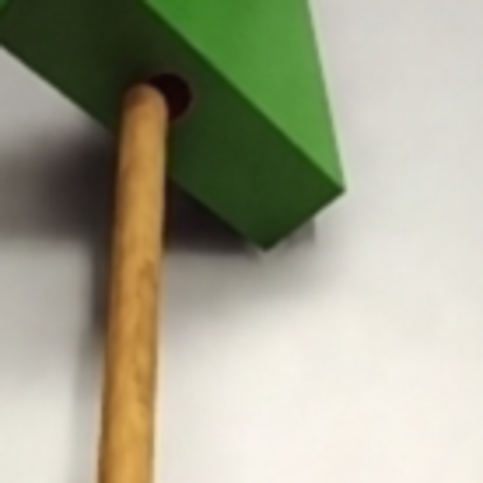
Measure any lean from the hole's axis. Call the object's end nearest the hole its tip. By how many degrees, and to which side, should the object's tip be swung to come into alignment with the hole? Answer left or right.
7 degrees, left
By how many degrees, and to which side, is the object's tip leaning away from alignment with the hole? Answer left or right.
7 degrees, right
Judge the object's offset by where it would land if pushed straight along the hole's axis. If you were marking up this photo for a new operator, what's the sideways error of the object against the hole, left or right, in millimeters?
Left, 3.8 mm
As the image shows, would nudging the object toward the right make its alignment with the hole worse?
No
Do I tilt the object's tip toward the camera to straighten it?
Yes.
